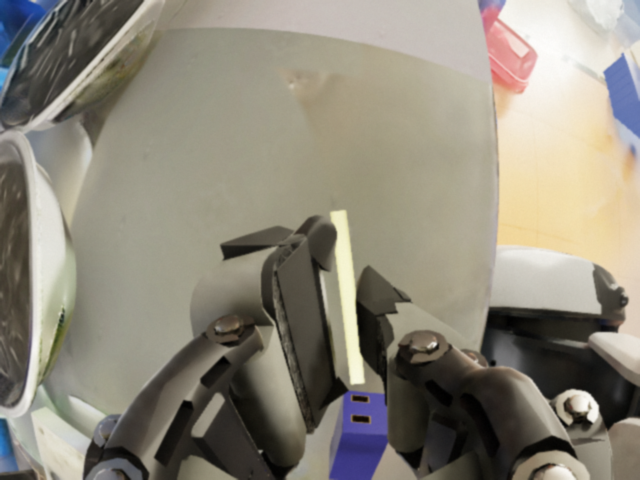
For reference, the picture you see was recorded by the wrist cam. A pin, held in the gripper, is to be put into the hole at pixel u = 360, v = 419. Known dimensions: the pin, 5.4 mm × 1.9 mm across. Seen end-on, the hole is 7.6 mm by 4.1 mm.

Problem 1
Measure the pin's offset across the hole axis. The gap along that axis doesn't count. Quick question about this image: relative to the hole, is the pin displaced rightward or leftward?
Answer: It's displaced leftward.
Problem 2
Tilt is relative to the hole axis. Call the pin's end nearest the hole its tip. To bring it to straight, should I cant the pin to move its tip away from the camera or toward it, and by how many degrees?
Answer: Tip away from the camera, 3°
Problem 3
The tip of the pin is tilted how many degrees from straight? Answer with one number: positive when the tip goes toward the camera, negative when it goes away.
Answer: +3°
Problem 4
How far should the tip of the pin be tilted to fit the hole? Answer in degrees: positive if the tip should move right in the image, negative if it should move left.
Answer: -16°
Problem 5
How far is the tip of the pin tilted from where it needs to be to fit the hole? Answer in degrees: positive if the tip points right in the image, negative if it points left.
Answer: +16°
